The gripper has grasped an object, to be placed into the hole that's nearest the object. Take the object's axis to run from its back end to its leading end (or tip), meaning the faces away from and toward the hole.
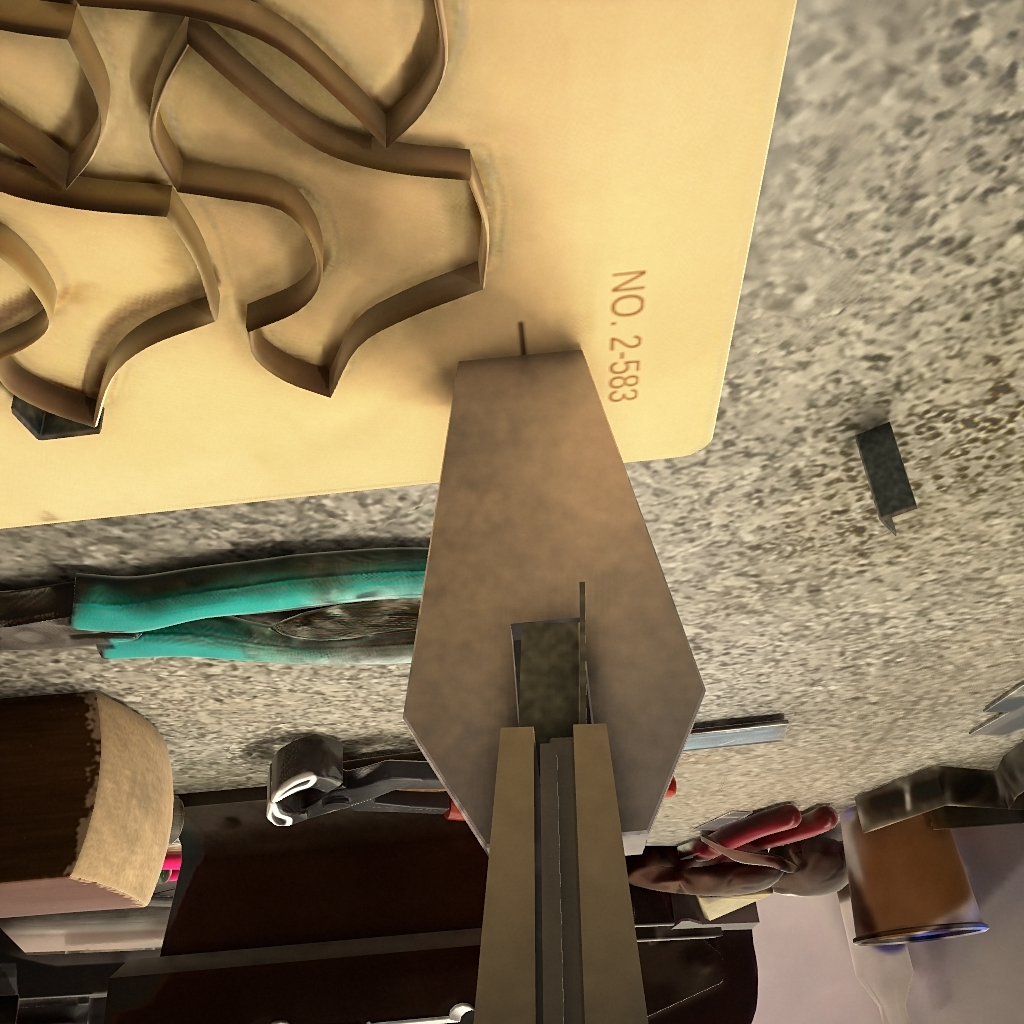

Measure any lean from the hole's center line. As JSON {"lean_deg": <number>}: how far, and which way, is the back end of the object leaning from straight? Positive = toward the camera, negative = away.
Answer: {"lean_deg": -8}
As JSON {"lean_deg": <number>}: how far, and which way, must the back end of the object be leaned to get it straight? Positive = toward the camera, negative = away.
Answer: {"lean_deg": 8}
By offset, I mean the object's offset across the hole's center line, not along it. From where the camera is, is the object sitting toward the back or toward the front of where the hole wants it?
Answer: front
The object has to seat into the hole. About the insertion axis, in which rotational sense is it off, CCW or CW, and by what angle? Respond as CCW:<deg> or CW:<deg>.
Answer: CW:6
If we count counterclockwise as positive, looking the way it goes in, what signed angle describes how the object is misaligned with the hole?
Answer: -6°
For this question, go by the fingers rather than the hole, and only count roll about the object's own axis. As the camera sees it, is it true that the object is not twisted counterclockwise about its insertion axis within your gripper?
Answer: Yes
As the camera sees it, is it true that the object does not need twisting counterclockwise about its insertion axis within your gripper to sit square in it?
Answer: No
